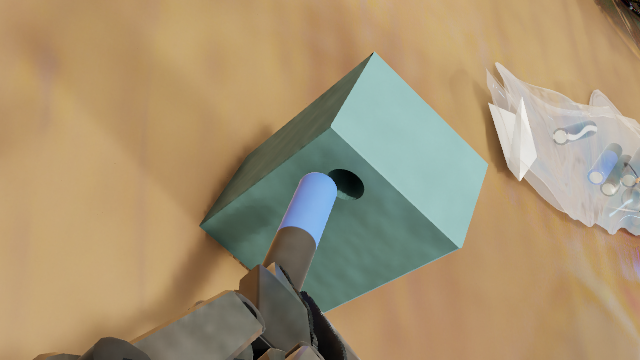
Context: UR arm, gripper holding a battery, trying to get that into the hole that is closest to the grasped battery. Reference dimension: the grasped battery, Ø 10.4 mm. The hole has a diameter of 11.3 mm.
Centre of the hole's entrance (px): (344, 184)
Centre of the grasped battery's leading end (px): (319, 185)
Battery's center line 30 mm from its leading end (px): (288, 258)
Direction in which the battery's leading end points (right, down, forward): [0.24, -0.56, 0.79]
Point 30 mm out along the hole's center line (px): (304, 261)
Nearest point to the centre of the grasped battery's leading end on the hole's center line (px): (335, 203)
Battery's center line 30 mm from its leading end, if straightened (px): (274, 265)
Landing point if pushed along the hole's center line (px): (329, 166)

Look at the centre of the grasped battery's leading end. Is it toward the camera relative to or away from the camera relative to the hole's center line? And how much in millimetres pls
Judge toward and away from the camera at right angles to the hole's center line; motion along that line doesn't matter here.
Toward, 3.4 mm

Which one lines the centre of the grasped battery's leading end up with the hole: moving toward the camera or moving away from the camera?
Away

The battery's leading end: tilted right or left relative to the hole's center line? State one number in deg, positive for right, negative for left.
-4

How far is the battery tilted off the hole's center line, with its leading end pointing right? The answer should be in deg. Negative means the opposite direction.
-4

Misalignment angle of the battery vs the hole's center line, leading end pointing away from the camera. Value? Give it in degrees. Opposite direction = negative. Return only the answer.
9

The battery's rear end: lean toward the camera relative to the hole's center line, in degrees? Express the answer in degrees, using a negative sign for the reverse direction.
9
